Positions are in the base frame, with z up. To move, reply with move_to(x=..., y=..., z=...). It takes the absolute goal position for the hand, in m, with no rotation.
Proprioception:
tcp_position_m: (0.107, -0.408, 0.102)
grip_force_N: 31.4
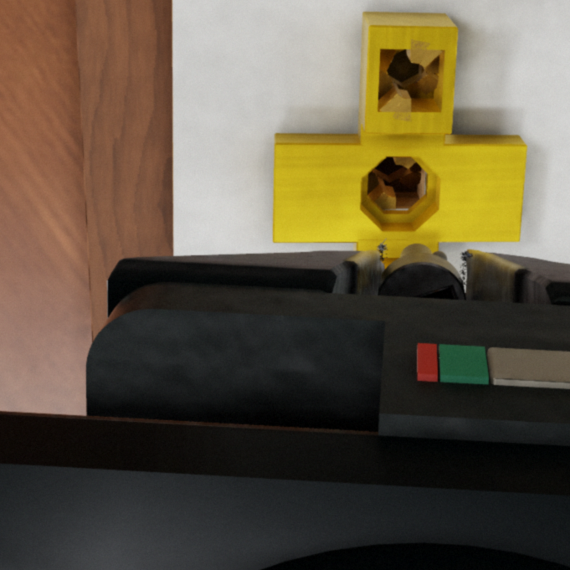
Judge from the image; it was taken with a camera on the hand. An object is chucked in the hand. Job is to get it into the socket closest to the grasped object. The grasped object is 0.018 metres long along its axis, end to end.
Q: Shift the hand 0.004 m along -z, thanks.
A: move_to(x=0.107, y=-0.408, z=0.098)
